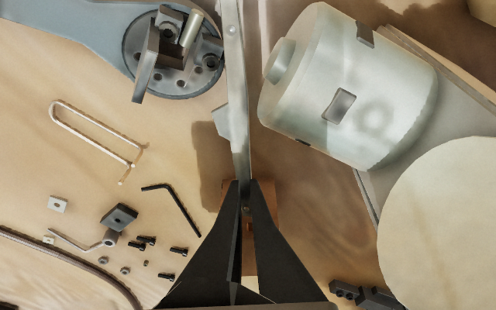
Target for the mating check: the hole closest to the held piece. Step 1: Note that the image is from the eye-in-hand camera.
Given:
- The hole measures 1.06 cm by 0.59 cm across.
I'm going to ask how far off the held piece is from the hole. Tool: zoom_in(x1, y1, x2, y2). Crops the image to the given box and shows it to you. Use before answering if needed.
zoom_in(200, 160, 300, 260)
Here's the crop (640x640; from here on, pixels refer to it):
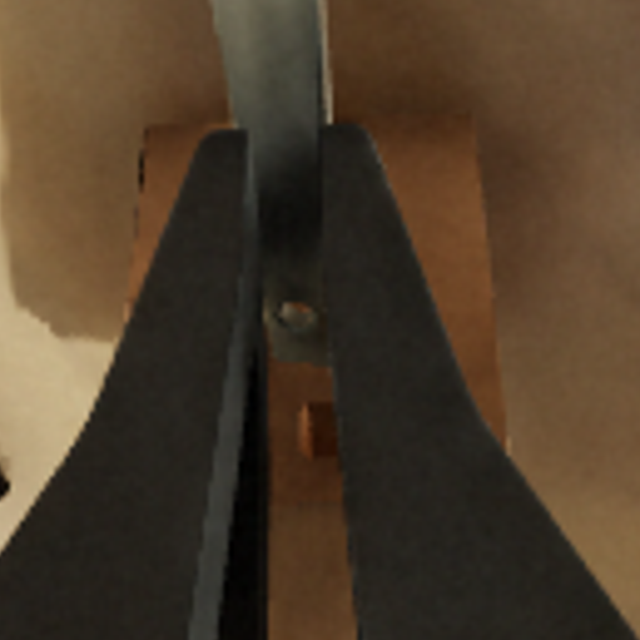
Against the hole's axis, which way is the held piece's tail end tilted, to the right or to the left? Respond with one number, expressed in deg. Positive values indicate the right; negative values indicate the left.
-1
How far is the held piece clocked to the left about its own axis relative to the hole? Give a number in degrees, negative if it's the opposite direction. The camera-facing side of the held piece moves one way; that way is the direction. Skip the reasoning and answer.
13
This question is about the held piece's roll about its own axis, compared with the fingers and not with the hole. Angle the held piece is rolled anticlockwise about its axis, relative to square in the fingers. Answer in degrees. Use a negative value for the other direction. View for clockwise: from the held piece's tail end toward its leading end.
-14
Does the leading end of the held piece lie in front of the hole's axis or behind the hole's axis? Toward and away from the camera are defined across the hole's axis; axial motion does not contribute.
behind
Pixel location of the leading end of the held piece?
(309, 356)
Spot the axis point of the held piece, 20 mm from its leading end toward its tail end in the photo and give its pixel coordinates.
(288, 159)
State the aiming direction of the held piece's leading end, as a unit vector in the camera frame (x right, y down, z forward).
[0.07, 0.82, 0.57]
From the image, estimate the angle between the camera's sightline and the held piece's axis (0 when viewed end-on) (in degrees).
45°
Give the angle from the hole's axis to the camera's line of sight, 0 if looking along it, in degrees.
44°
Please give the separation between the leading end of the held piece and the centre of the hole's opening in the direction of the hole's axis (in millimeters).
6.8 mm
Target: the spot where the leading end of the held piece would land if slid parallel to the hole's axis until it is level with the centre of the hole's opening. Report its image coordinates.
(313, 417)
